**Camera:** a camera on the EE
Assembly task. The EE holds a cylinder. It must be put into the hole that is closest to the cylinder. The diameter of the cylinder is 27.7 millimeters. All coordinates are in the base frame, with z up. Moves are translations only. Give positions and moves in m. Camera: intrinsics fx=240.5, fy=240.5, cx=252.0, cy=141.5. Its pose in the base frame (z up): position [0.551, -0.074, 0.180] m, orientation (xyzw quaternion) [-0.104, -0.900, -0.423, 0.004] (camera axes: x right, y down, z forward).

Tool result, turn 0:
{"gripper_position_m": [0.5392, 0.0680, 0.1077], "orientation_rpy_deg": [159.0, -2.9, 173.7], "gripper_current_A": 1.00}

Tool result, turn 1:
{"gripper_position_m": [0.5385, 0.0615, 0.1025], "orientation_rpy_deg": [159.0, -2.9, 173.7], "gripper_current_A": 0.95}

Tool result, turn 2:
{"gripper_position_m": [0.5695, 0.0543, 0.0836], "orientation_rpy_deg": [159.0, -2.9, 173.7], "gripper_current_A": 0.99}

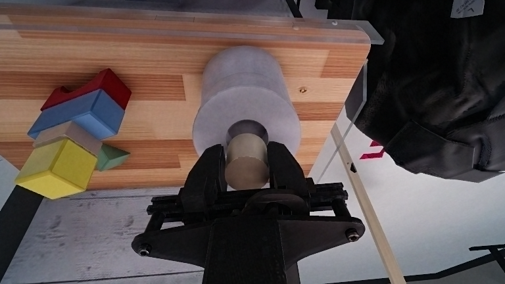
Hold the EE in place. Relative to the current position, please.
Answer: [0.0000, 0.0000, 0.0000]

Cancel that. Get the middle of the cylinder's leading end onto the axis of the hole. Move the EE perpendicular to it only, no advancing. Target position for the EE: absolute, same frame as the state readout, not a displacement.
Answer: [0.5678, 0.0469, 0.0809]

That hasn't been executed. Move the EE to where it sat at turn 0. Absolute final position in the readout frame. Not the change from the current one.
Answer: [0.5392, 0.0680, 0.1077]
